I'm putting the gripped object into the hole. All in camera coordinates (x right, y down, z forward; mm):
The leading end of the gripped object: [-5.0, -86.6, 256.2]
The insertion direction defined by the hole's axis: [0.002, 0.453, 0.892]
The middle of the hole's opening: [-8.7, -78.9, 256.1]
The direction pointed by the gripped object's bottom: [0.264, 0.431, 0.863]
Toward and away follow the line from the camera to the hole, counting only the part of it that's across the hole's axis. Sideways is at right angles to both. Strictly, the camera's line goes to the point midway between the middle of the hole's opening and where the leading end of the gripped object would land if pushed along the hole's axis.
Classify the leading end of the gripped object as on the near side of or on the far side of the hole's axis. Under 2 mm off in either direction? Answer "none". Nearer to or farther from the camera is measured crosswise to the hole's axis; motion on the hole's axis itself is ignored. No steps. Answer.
Far side
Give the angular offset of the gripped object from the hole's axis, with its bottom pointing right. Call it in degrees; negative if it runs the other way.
15.2
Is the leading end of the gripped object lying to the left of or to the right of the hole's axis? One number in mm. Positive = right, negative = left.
4.0
